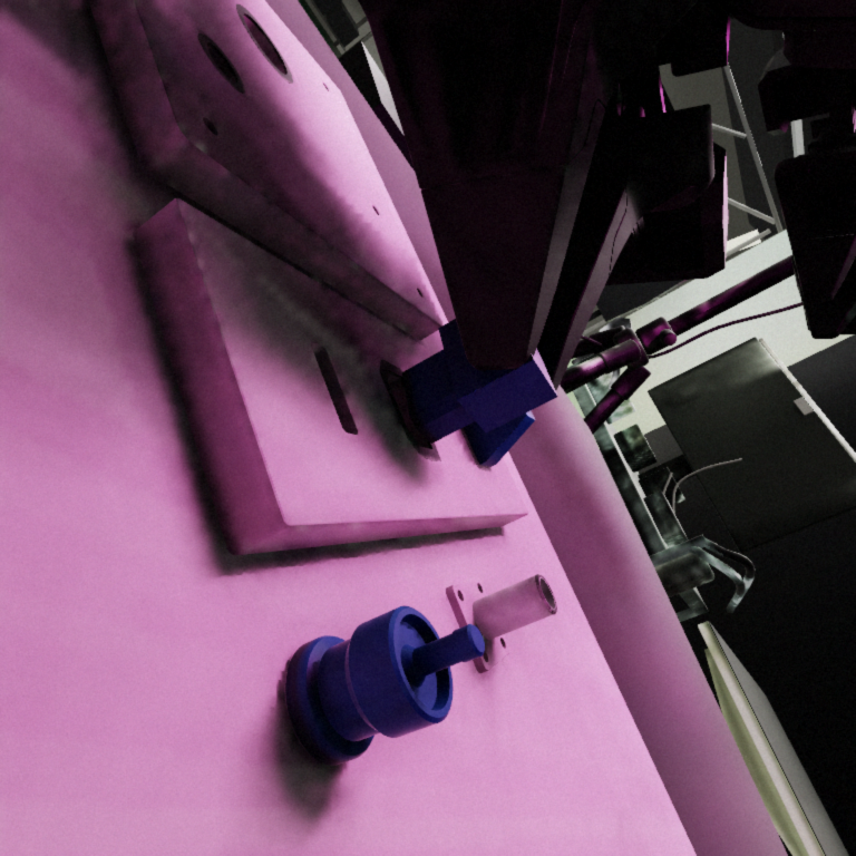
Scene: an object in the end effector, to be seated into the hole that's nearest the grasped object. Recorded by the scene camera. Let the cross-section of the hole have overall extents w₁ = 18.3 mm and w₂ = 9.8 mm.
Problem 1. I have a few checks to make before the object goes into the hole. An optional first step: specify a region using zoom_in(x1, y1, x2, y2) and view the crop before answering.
zoom_in(360, 350, 500, 490)
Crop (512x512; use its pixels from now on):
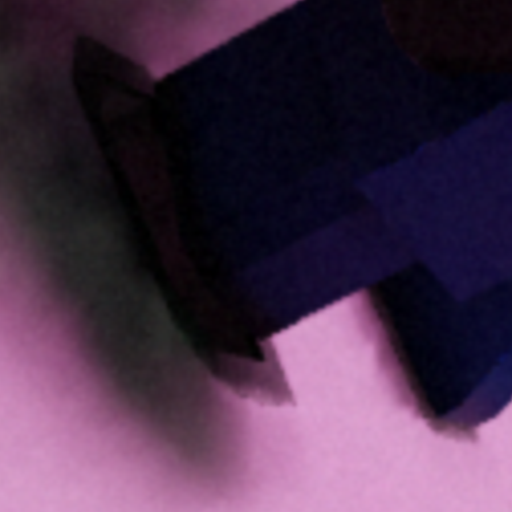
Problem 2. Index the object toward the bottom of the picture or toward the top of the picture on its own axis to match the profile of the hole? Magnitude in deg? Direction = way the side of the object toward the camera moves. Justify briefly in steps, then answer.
Across its leading end, its midline runs from (165, 159) to (238, 234)
Matched to the hole, that would run from (174, 186) to (230, 208)
So it's rolled about 27° toward the top of the picture
Final answer: 27 degrees down
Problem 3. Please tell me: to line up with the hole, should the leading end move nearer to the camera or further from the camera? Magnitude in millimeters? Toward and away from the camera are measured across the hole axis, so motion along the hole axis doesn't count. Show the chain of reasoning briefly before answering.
Leading end at (203, 197), hole at (174, 214)
Gap along the axis ≈ 2.2 mm
Pushed straight in, it lands at (170, 216)
Its miss has a component of 4.0 px nearer to the camera
Scale that way ≈ 5.58 px/mm
Offset = 4.0 / 5.58 = 0.7 mm
Final answer: 0.7 mm further
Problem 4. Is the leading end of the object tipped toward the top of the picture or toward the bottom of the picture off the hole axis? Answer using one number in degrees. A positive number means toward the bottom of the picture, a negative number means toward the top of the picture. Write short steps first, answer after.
Leading end at (203, 197)
10 mm back along its center line: (354, 115)
If it were straight, that would be at (353, 113)
The difference has a component of 3.2 px toward the bottom of the picture
At about 18.06 px/mm, that's 3.2 / 18.06 = 0.2 mm
Its rear end leans asin(0.2 / 10) = 1° that way, so its leading end points toward the top of the picture
Final answer: -1
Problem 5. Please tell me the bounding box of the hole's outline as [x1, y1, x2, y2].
[99, 74, 261, 361]
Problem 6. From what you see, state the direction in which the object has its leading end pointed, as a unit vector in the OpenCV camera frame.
[-0.85, 0.44, 0.30]
